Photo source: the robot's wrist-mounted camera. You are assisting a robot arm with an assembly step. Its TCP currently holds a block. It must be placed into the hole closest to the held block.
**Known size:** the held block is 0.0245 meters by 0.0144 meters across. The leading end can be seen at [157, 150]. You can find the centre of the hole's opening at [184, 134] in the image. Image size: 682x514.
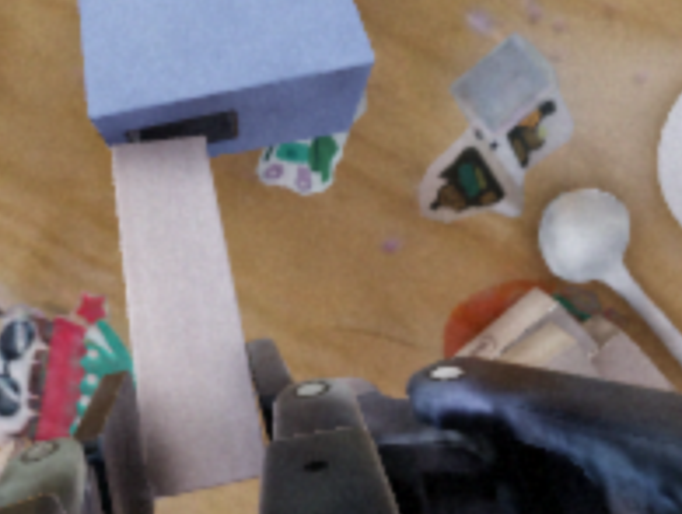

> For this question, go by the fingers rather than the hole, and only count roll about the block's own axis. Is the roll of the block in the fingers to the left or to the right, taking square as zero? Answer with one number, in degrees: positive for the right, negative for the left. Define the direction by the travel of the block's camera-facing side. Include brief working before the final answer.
Across its leading end, its midline runs from [111, 156] to [201, 145]
Square in the fingers, that would run from [113, 159] to [201, 142]
So it's rolled about 11° to the right
Answer: 11

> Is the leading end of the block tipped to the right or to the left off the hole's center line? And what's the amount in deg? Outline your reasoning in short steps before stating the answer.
Leading end at [157, 150]
50 mm back along its center line: [187, 350]
If it were straight, that would be at [185, 350]
The difference has a component of 1.7 px to the right
At about 4.38 px/mm, that's 1.7 / 4.38 = 0.4 mm
Its back end leans asin(0.4 / 50) = 0° that way
Answer: 0 degrees

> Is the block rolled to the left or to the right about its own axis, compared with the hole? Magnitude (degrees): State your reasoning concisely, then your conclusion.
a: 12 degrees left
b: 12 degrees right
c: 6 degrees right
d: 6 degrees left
Across its leading end, its midline runs from [111, 156] to [201, 145]
Matched to the hole, that would run from [113, 159] to [201, 141]
So it's rolled about 12° to the right
Answer: b

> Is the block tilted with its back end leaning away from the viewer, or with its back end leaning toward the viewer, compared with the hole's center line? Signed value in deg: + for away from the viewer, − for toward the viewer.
0
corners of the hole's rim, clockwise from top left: [127, 131], [232, 111], [235, 137], [140, 155]
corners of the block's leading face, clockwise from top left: [111, 144], [204, 134], [198, 156], [112, 166]
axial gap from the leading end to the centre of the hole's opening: 3.2 mm
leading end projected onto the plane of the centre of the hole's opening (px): [155, 140]
